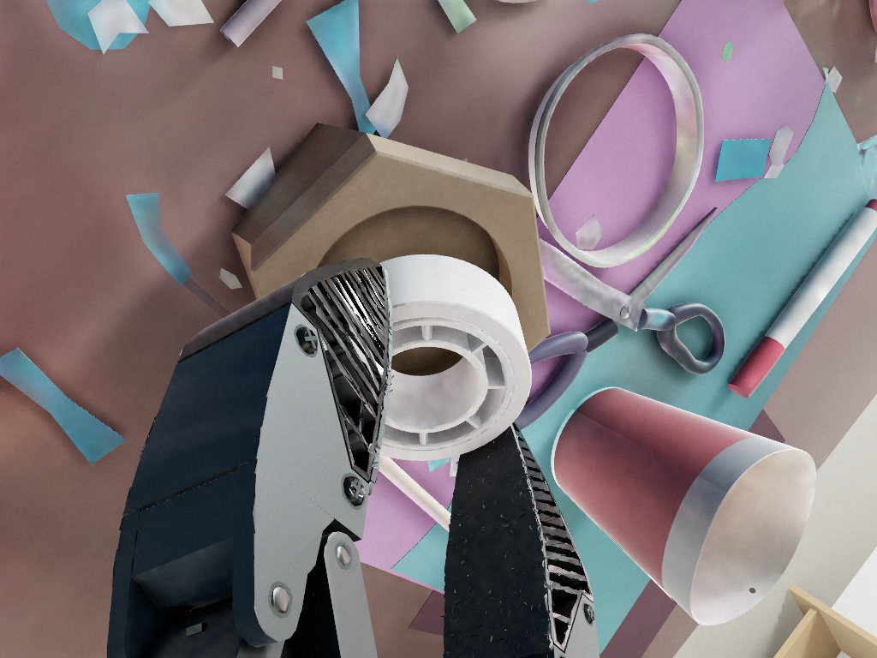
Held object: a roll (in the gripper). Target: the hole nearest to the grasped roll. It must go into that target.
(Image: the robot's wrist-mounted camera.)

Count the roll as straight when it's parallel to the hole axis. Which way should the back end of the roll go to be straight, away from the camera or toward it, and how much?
Toward the camera, 5 degrees.

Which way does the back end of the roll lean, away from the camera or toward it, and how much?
Away from the camera, 5 degrees.

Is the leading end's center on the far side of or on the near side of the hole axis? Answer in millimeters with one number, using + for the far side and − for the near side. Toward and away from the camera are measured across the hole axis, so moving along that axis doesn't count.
3.2

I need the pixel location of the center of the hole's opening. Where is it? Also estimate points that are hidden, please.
(412, 305)

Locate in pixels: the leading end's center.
(421, 337)

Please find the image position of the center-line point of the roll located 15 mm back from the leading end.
(424, 374)

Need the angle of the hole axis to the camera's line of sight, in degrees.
29°

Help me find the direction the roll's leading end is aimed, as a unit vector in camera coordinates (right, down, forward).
[-0.07, -0.61, 0.79]

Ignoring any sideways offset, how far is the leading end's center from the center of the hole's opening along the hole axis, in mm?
12.3 mm

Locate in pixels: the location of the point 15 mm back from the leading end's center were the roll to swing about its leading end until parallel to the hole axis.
(433, 366)

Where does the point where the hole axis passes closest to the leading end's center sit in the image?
(421, 326)

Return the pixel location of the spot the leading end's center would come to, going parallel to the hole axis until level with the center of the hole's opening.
(412, 316)
